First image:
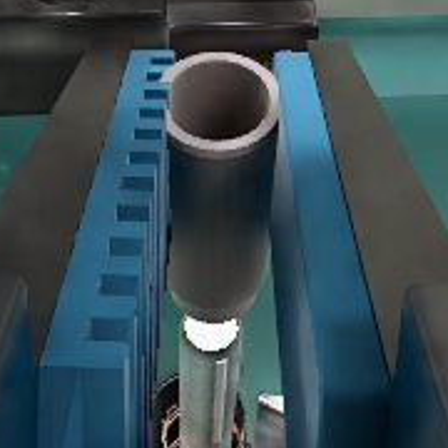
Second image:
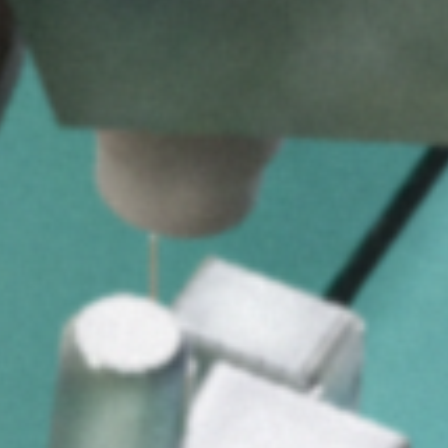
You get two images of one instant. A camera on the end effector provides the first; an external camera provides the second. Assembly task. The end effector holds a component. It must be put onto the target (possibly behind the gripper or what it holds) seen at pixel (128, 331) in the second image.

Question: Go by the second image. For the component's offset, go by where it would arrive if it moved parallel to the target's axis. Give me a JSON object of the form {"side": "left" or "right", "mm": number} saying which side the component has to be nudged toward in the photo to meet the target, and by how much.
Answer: {"side": "left", "mm": 1.6}
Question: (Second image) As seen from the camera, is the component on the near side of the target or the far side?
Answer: near
